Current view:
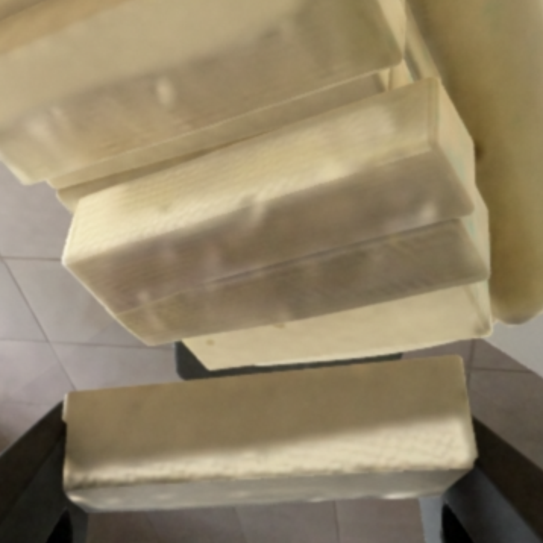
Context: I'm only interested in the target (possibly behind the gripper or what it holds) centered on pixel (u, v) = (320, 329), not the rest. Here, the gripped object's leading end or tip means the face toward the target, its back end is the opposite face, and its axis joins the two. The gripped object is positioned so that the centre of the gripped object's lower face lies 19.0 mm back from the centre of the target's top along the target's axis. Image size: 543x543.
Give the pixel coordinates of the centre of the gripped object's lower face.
(252, 394)

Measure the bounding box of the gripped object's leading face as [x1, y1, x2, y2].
[70, 355, 460, 425]

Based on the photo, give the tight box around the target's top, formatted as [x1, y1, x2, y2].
[162, 273, 493, 373]

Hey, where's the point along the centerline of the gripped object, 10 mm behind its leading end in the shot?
(254, 472)

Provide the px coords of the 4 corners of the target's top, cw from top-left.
(162, 322), (465, 273), (493, 337), (208, 373)

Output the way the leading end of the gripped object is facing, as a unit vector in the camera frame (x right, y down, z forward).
[-0.01, -0.89, 0.46]

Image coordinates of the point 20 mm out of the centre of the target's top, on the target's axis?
(307, 449)

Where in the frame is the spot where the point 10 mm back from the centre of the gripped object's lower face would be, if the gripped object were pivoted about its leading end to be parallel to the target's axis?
(241, 466)

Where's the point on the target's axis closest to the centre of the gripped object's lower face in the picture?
(308, 442)

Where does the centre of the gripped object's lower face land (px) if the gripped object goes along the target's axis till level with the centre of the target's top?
(271, 278)

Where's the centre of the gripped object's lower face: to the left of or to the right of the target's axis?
left

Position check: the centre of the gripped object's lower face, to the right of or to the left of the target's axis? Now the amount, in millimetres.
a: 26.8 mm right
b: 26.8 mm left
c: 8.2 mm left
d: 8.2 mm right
c

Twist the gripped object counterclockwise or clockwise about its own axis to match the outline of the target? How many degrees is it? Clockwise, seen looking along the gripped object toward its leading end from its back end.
counterclockwise, 14°

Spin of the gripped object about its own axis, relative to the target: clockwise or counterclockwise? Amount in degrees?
clockwise, 14°

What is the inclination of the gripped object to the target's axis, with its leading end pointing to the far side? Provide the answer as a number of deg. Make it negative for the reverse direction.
-11

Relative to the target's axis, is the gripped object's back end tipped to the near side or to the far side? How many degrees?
far side, 11°

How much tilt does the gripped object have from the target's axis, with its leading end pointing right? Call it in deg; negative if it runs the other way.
-10

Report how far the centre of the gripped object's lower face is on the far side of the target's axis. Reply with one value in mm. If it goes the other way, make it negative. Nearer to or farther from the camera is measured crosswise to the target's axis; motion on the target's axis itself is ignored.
-11.1

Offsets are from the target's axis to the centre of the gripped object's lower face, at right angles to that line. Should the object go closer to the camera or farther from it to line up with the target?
Farther
